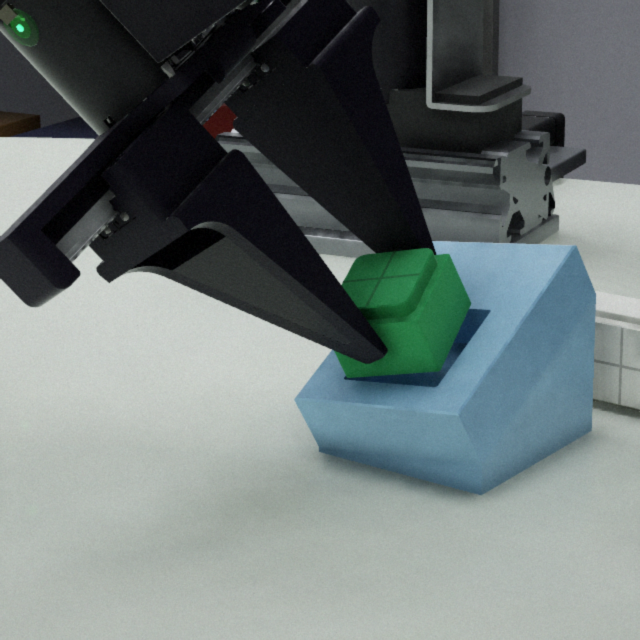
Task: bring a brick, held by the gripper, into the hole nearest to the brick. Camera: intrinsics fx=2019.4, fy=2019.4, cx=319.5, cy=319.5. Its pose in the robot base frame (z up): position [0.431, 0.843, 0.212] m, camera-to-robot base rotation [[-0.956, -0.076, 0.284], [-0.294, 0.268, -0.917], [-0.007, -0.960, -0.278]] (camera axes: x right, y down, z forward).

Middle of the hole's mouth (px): (417, 344)
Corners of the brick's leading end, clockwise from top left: (380, 310), (472, 302), (440, 371), (346, 378)
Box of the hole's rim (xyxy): [342, 304, 491, 387]
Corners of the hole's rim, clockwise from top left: (399, 304), (491, 309), (436, 387), (342, 379)
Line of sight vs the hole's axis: 56°
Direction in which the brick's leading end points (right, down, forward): [0.38, 0.76, 0.52]
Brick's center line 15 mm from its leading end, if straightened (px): (391, 302)
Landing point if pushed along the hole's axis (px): (411, 345)
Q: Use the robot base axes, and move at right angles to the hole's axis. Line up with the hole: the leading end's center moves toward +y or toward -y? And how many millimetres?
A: 0 mm
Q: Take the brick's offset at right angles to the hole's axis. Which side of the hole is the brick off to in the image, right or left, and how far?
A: Left, 2 mm
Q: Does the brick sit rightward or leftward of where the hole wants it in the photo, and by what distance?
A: Leftward, 2 mm
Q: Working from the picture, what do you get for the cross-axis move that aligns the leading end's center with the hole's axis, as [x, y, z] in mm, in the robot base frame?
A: [-1.7, 0.3, 0.4]
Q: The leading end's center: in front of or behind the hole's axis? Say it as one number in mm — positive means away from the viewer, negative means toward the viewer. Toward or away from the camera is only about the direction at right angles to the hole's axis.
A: 1
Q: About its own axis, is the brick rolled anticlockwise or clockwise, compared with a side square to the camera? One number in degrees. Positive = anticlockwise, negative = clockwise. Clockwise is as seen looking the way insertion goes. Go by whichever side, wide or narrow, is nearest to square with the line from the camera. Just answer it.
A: -34
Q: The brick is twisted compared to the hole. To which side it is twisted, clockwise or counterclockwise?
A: Counterclockwise
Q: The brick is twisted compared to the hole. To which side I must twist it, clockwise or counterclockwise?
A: Clockwise
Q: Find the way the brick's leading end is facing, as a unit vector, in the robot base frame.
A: [-0.27, -0.39, -0.88]
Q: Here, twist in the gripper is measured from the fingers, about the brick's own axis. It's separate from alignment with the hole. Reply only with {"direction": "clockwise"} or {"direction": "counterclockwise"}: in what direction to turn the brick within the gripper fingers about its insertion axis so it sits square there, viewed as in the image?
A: {"direction": "clockwise"}
